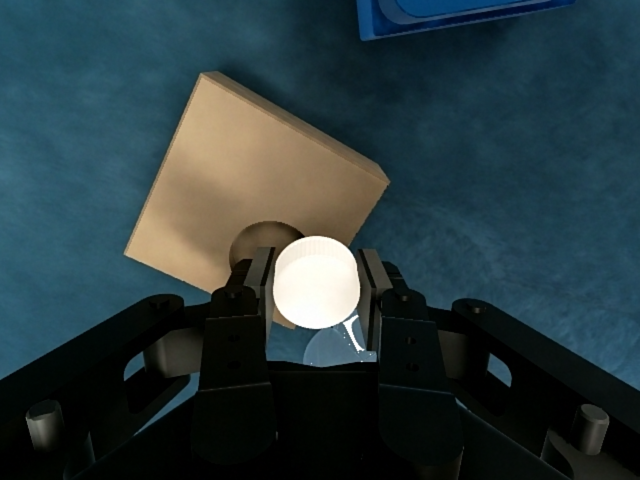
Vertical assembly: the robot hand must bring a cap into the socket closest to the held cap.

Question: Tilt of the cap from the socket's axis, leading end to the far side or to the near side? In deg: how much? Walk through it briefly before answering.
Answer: If it were straight, the cap would be seen about 28° from end-on
It's seen about 31° from end-on
Its rear end leans 31 - 28 = 3° to the far side, so its leading end points to the near side
Answer: near side, 3 degrees

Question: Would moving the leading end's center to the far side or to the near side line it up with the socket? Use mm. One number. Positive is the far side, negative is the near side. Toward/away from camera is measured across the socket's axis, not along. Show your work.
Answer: Leading end at [316, 273], socket at [271, 260]
Gap along the axis ≈ 6.3 mm
Pushed straight in, it lands at [315, 265]
Its miss has a component of 3.3 px to the far side
Scale that way ≈ 2.25 px/mm
Offset = 3.3 / 2.25 = 1.5 mm
Answer: -1.5
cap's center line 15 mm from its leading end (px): [316, 295]
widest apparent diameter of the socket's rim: 85 px
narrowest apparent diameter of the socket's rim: 75 px
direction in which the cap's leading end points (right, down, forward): [-0.03, -0.44, 0.90]
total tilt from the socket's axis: 2 degrees
